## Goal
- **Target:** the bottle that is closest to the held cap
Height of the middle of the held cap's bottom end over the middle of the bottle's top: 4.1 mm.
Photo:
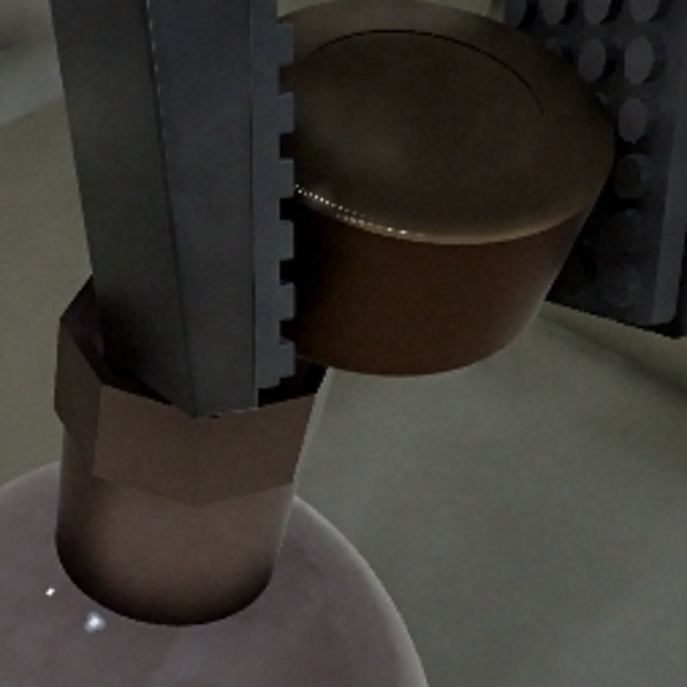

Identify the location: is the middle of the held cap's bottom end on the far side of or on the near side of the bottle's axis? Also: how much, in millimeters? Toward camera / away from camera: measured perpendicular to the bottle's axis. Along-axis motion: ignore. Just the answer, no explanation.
Far side, 8.1 mm
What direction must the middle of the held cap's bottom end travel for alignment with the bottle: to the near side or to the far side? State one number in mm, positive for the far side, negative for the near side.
-8.1
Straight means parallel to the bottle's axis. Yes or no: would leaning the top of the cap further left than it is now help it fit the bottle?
yes
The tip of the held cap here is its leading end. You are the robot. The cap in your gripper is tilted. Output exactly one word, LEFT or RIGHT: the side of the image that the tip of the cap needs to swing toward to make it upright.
RIGHT
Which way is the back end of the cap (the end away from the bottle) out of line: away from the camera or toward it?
Toward it
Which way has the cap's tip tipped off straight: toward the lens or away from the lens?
Away from the lens, by 8°.
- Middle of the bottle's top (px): (202, 324)
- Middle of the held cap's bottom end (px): (364, 253)
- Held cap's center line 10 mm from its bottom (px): (399, 153)
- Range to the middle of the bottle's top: 10.6 cm
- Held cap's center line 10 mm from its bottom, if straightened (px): (394, 143)
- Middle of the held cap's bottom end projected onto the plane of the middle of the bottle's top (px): (352, 295)
